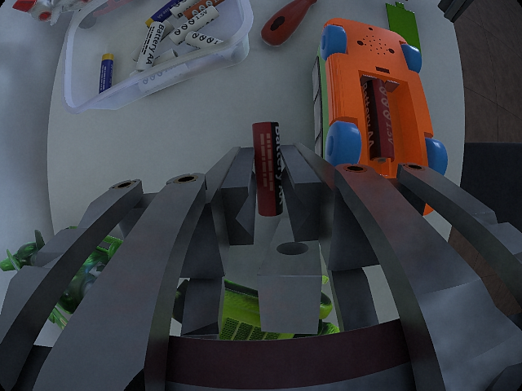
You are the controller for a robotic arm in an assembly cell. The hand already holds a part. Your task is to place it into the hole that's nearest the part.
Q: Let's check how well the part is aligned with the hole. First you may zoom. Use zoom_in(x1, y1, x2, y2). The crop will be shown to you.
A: zoom_in(200, 110, 370, 280)
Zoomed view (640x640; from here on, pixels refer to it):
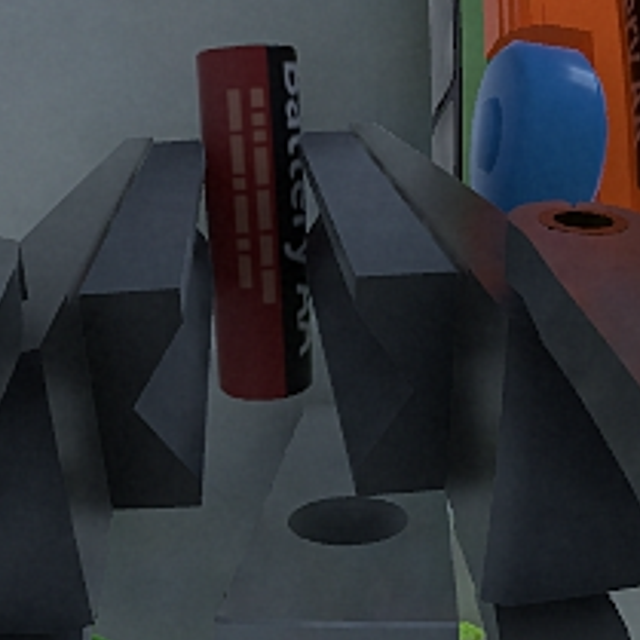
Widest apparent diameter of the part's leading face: 91 px
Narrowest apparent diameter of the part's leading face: 30 px
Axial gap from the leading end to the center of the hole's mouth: 20.9 mm
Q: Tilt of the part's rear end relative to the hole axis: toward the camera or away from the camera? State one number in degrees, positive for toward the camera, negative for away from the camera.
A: +4.2
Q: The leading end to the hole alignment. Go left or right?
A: Right
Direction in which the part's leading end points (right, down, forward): [0.07, 0.97, 0.25]
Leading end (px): (266, 393)
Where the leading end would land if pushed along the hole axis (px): (273, 522)
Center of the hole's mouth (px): (348, 519)
